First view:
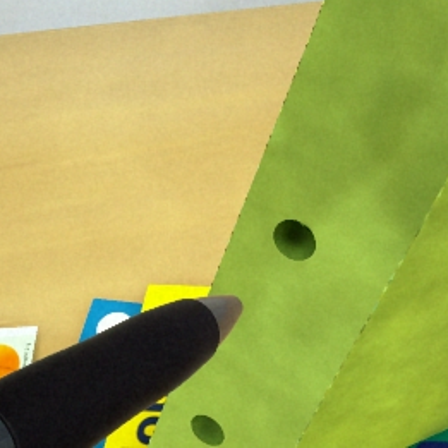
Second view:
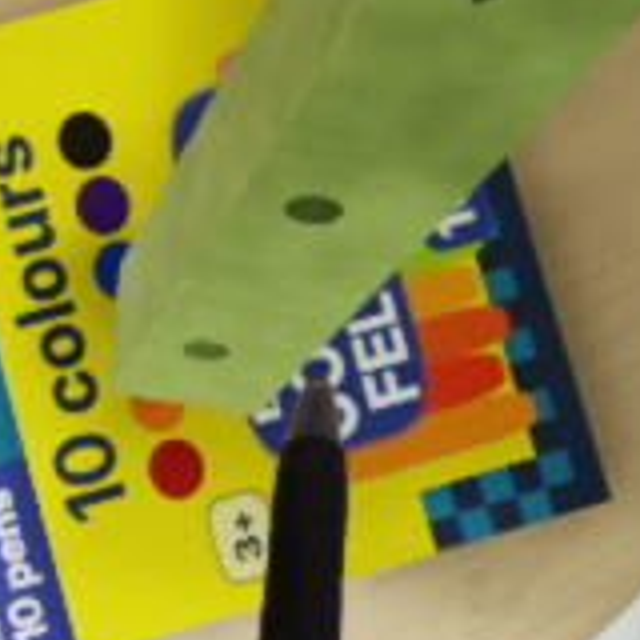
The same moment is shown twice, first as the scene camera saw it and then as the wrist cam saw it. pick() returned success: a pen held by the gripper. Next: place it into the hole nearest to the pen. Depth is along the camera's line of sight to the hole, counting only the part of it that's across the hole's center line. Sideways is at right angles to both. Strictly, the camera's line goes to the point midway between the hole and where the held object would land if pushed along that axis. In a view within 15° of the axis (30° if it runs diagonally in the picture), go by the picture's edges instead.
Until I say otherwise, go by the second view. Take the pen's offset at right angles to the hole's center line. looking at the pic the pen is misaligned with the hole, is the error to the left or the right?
to the right
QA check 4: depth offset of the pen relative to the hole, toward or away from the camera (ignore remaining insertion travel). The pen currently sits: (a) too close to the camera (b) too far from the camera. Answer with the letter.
a
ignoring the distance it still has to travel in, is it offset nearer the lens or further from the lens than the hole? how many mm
nearer the lens, 5.6 mm
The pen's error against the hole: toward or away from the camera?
Toward
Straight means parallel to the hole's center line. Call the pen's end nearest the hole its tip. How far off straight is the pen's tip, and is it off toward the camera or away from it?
18°, away from the camera
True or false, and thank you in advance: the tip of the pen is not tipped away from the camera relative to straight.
False
